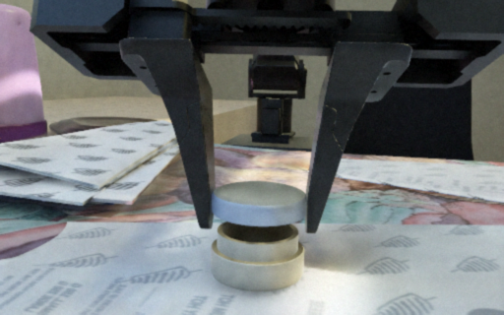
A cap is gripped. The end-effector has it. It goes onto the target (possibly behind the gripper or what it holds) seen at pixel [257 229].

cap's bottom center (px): [258, 211]
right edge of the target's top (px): [298, 231]
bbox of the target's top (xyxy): [217, 217, 298, 244]
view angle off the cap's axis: 72.7°
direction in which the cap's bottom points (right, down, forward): [-0.03, 0.98, 0.18]
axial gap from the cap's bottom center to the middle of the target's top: 7.1 mm
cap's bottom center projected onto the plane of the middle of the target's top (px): [258, 227]
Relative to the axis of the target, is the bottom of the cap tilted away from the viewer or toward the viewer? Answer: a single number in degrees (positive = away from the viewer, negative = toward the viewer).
0.6
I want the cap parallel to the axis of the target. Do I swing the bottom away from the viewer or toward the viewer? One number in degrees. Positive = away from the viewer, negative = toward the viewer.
-0.6
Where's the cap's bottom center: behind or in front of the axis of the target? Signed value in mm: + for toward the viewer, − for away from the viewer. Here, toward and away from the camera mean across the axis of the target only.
-2.9
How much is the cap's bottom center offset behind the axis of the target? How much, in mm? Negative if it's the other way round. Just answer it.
2.9
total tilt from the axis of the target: 0.6°
